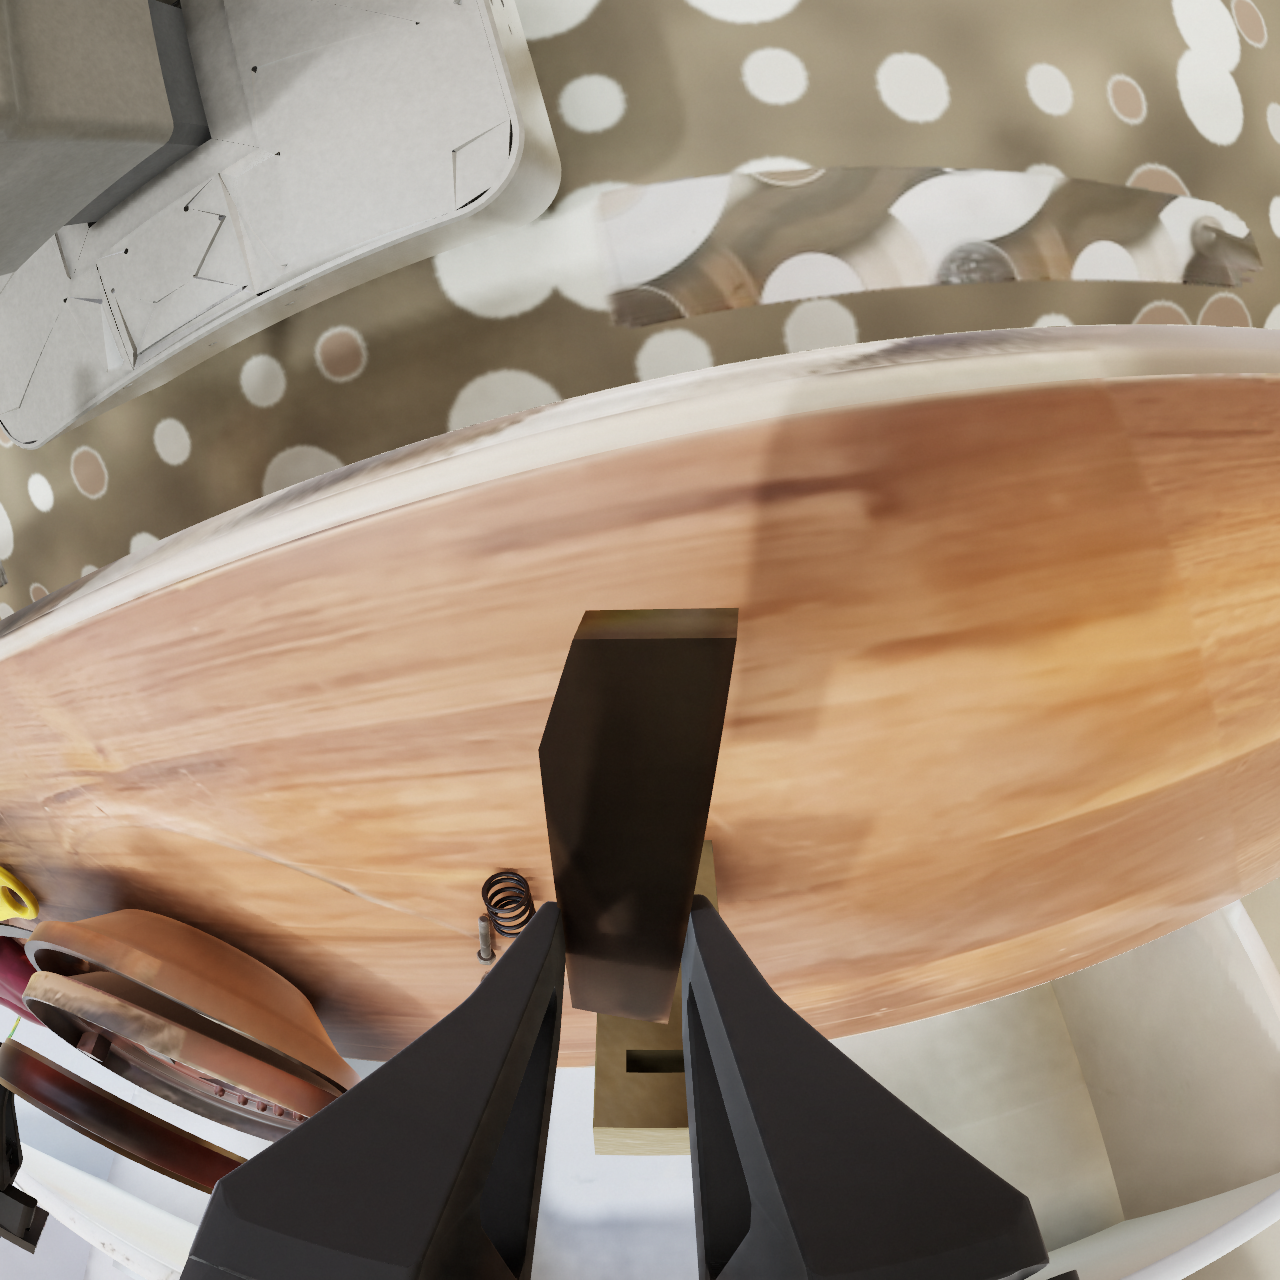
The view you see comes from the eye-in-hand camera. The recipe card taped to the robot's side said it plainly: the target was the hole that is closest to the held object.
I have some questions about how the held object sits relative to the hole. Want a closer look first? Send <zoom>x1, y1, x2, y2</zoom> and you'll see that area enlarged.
<zoom>470, 820, 800, 1150</zoom>
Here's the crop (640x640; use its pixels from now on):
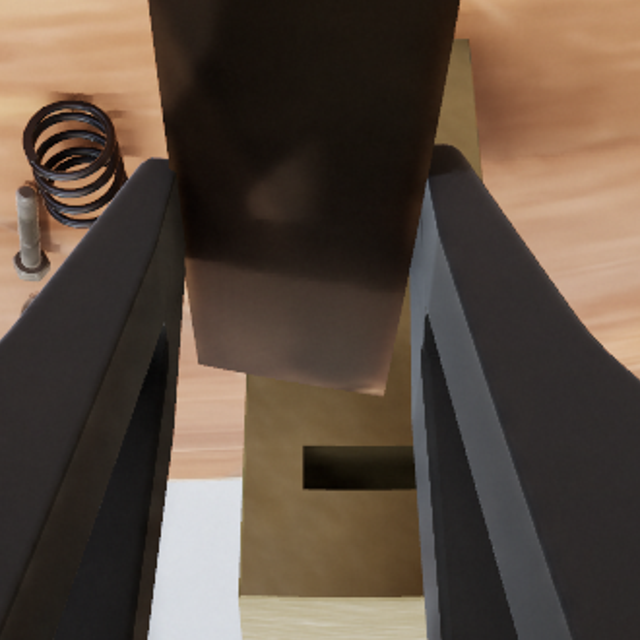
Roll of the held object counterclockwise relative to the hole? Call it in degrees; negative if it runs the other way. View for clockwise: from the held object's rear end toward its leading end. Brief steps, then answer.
Across its leading end, its midline runs from (204, 343) to (387, 373)
Matched to the hole, that would run from (202, 356) to (387, 360)
So it's rolled about 9° clockwise
Answer: -9
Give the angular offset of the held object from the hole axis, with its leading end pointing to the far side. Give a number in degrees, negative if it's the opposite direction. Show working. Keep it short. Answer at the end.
If it were straight, the held object would be seen about 23° from end-on
It's seen about 23° from end-on
Its rear end leans 23 - 23 = 0°
Answer: 0
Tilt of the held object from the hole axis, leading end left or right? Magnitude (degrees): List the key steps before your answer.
Leading end at (295, 359)
50 mm back along its center line: (304, 116)
If it were straight, that would be at (309, 122)
The difference has a component of 6.3 px left
At about 12.44 px/mm, that's 6.3 / 12.44 = 0.5 mm
Its rear end leans asin(0.5 / 50) = 1° that way, so its leading end points right
Answer: Right, 1°
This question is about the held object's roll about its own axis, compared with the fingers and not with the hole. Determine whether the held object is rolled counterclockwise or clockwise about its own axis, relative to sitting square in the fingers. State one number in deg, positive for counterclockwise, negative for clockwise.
-8
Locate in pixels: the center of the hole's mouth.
(384, 467)
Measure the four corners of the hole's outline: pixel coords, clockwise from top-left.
(303, 445), (464, 444), (466, 488), (302, 489)
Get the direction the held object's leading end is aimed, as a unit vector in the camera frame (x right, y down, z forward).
[-0.04, 0.83, 0.56]
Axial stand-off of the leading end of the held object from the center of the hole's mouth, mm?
34.4 mm
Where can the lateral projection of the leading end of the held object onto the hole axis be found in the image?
(409, 377)
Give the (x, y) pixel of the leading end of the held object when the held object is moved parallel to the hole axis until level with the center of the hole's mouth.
(289, 452)
